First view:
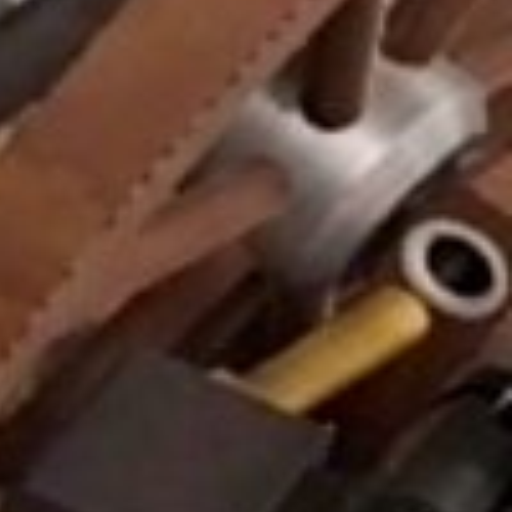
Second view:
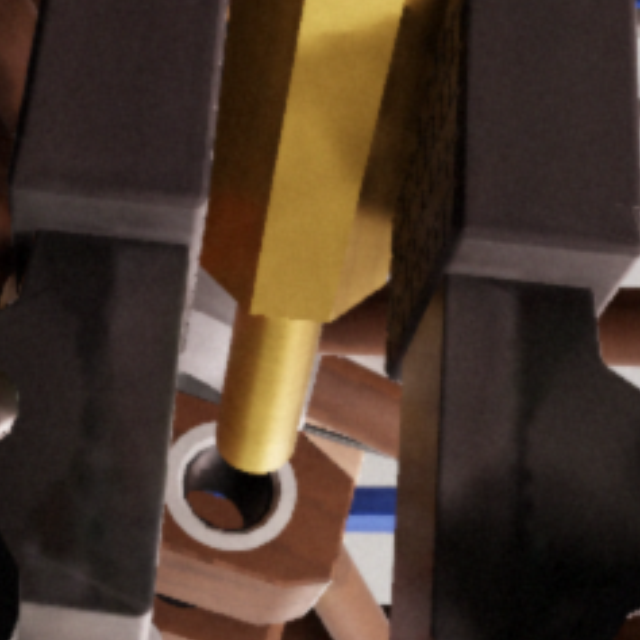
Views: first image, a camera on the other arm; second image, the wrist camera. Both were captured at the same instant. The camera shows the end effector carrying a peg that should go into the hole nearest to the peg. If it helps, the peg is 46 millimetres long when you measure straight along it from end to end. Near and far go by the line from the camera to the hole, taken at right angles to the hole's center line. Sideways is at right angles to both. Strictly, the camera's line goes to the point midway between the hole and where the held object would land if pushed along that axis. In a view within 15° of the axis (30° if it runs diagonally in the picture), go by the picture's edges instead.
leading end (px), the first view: (409, 308)
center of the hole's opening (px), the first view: (455, 268)
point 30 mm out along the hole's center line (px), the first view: (238, 435)
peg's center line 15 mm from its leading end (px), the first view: (277, 392)
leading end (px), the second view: (253, 445)
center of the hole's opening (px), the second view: (229, 485)
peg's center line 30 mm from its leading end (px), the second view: (317, 121)
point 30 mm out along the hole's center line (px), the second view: (339, 257)
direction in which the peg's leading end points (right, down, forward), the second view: [-0.13, 0.64, 0.76]
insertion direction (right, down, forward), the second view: [-0.23, 0.52, 0.82]
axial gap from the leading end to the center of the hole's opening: 7.2 mm
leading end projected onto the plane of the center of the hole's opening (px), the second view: (231, 491)
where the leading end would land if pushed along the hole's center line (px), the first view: (460, 269)
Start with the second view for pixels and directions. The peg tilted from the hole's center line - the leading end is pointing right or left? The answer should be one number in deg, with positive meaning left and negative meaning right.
-8
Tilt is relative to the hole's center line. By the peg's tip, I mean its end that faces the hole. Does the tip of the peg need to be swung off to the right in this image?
No.
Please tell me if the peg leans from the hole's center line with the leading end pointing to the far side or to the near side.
near side
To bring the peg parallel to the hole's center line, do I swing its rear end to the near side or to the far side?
near side
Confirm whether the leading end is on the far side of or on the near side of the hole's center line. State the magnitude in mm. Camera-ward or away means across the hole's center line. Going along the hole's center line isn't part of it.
near side, 0.3 mm
